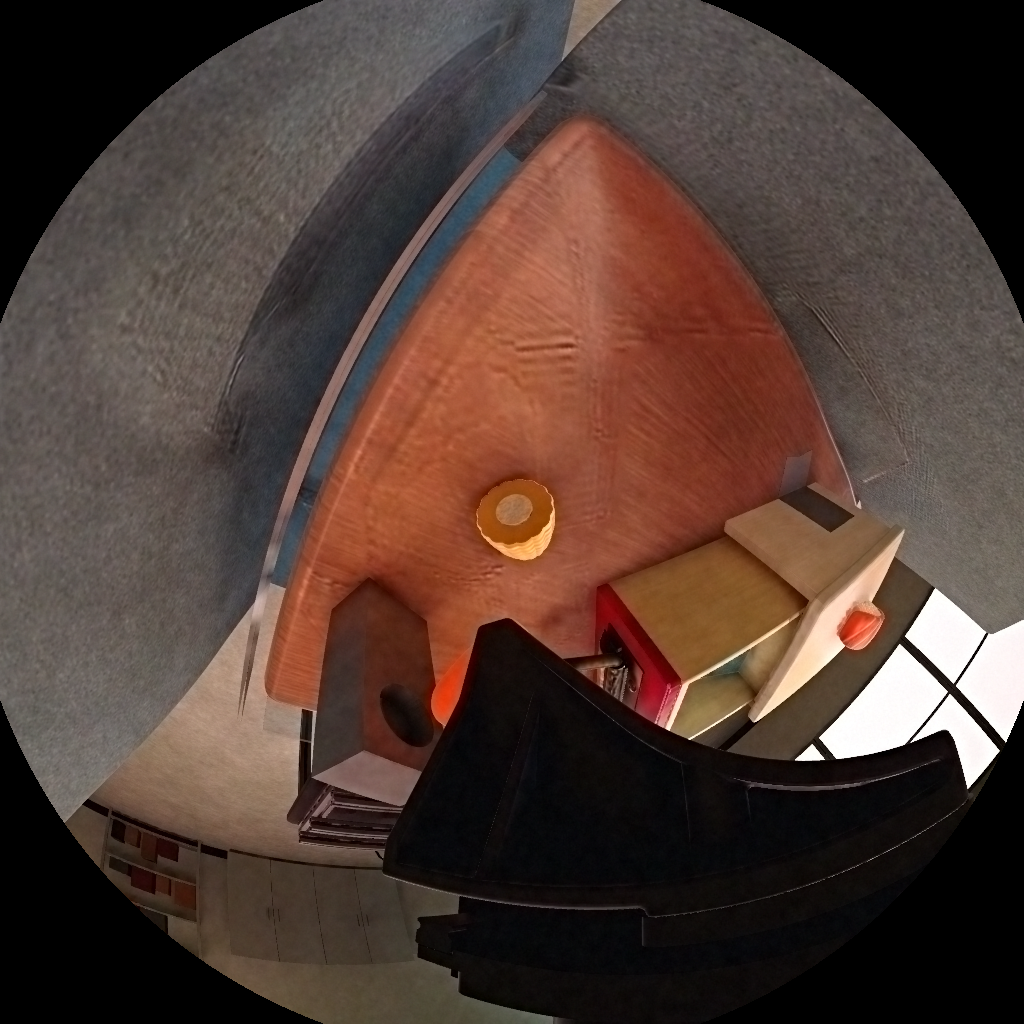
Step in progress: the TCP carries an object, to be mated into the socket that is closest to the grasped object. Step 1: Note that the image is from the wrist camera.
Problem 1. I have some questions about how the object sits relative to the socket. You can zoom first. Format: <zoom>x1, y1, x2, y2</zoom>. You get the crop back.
<zoom>320, 620, 470, 770</zoom>
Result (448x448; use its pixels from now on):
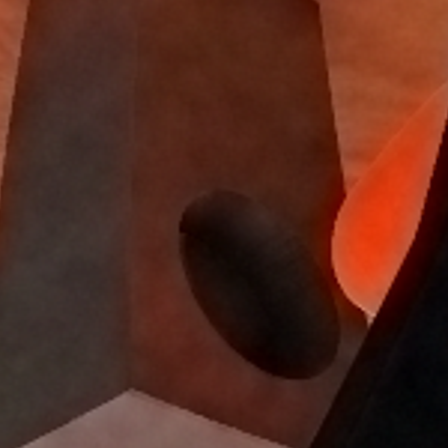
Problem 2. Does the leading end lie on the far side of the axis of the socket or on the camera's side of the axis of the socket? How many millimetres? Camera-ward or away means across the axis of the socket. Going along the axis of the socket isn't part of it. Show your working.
Leading end at [349, 282], socket at [262, 282]
Gap along the axis ≈ 11.7 mm
Pushed straight in, it lands at [285, 319]
Its miss has a component of 1.6 px towards the camera
Scale that way ≈ 4.31 px/mm
Offset = 1.6 / 4.31 = 0.4 mm
Answer: camera's side, 0.4 mm
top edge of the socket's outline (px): [203, 191]
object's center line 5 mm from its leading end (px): [379, 266]
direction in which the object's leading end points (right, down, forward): [-0.81, 0.58, 0.09]
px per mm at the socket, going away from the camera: 4.3
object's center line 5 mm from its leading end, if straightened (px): [378, 264]
